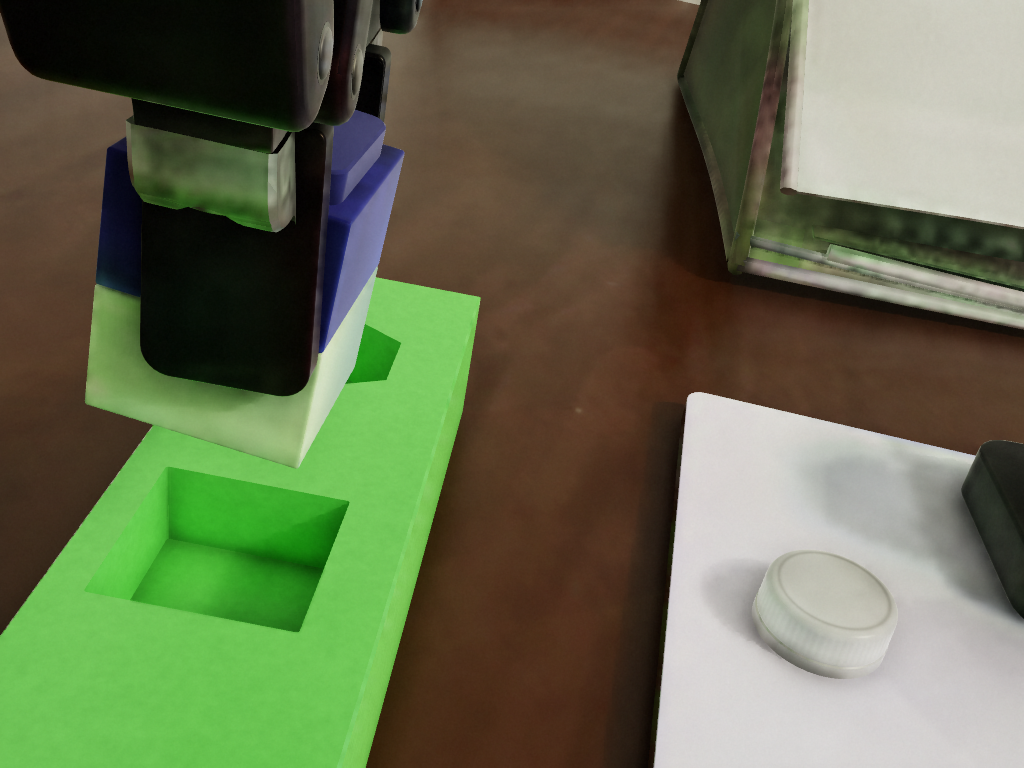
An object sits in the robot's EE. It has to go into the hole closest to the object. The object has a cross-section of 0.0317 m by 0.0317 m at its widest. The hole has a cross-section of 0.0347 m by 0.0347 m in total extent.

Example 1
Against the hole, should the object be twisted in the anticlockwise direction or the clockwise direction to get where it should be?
anticlockwise
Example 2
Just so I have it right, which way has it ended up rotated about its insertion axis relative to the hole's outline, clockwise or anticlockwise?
Clockwise
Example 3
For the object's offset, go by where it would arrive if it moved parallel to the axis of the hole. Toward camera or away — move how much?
0.7 mm away from the camera.
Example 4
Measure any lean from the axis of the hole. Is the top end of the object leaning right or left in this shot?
Right.
